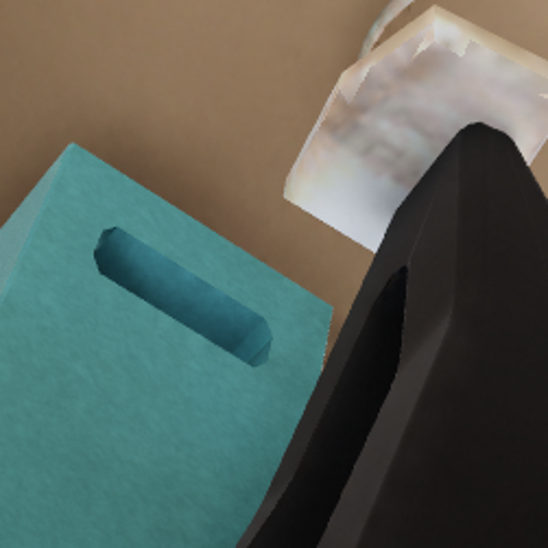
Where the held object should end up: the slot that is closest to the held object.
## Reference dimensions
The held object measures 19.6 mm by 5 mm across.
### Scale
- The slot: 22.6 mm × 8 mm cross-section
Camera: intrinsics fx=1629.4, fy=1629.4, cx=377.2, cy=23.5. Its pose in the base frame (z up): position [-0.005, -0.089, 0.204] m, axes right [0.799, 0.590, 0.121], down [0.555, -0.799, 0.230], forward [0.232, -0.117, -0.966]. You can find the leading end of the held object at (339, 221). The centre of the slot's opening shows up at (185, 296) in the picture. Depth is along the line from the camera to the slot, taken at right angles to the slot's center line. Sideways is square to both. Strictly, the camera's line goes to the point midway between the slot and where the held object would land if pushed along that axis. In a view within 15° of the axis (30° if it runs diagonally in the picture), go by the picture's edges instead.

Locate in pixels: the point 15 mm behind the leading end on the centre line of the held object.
(434, 127)
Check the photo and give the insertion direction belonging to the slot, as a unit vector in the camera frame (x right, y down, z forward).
[-0.59, 0.66, 0.46]
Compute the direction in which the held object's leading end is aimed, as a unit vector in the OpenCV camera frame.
[-0.59, 0.63, 0.50]
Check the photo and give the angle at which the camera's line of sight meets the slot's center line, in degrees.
51
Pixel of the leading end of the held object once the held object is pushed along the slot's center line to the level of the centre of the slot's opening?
(188, 377)
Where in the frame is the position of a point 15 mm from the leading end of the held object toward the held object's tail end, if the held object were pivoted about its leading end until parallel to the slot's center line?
(434, 122)
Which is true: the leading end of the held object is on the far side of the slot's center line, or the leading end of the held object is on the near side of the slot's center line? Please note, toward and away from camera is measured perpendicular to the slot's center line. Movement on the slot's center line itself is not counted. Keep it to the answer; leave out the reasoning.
near side
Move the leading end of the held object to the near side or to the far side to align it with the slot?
far side
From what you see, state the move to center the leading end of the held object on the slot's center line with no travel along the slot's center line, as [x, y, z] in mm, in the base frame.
[-3.0, 3.8, -9.7]
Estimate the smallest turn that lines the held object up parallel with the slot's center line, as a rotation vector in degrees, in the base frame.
[-3, 0, 0]
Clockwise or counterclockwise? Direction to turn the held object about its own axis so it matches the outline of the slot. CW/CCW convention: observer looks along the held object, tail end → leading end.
clockwise
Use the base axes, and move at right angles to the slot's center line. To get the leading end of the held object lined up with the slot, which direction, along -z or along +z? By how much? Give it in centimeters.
0.97 cm -z
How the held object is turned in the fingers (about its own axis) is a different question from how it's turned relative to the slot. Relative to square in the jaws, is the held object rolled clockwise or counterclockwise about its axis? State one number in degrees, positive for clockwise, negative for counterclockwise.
+3
